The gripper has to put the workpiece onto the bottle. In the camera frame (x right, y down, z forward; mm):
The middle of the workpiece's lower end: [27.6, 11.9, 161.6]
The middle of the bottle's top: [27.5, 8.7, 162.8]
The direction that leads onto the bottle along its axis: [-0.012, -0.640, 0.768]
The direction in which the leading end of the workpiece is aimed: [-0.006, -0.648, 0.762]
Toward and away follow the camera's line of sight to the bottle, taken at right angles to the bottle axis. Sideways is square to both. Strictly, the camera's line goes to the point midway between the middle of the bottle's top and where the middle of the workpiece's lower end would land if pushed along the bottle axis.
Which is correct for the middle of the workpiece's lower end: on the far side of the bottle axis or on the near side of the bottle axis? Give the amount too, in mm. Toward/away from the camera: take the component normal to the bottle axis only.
2 mm to the far side
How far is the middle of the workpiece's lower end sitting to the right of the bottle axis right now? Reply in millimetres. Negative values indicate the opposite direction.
0
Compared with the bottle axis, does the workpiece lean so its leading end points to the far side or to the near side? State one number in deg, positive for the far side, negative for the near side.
0
